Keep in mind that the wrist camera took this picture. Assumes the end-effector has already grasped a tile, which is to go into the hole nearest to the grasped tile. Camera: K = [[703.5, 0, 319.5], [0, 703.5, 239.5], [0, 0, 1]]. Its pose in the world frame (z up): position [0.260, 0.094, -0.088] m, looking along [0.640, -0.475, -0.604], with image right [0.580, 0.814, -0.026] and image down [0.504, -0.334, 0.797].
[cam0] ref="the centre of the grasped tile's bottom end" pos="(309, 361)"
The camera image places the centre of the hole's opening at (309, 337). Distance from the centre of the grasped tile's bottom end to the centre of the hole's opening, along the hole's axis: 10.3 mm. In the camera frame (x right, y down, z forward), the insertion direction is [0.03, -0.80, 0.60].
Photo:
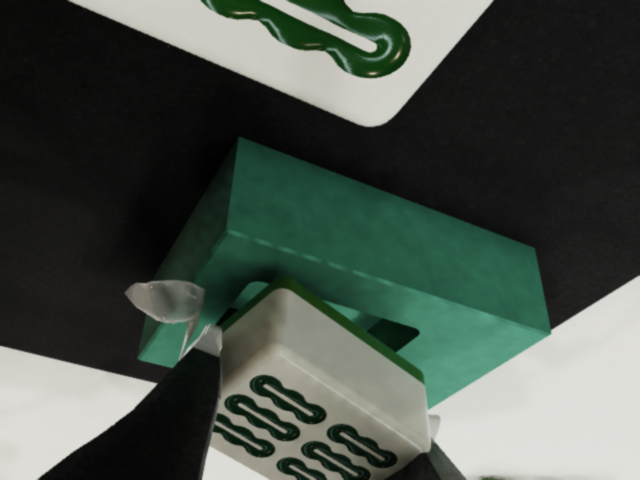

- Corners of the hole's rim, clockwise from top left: (252, 278), (424, 330), (354, 384), (199, 344)
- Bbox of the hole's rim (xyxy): [199, 278, 424, 384]
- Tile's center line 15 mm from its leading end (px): (305, 414)
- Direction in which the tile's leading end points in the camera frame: [0.04, -0.60, 0.80]
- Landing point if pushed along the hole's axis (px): (310, 322)
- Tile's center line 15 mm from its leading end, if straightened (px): (306, 424)
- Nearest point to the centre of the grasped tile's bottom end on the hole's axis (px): (307, 376)
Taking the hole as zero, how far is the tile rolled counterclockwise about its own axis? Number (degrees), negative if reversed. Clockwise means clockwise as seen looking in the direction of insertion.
-14
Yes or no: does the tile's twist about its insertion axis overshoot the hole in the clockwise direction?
Yes
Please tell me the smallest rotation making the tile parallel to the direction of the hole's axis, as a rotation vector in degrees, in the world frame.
[8, 13, 0]
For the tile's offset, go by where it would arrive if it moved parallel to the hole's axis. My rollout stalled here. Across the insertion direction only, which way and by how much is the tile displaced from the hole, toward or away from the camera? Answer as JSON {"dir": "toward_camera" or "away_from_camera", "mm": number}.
{"dir": "toward_camera", "mm": 7.4}
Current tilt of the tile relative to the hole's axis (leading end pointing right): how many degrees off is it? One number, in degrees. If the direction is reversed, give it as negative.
1
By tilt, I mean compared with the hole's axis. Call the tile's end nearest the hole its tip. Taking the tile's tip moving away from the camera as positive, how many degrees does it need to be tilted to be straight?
-16°
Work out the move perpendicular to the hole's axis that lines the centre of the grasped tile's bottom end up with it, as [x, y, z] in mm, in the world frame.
[5.7, -4.6, 0.0]
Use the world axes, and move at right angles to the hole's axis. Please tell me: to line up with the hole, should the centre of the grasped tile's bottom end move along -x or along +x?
+x
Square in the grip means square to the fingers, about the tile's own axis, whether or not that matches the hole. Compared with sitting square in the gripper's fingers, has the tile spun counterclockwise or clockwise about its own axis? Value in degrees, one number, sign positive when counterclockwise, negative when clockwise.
-13
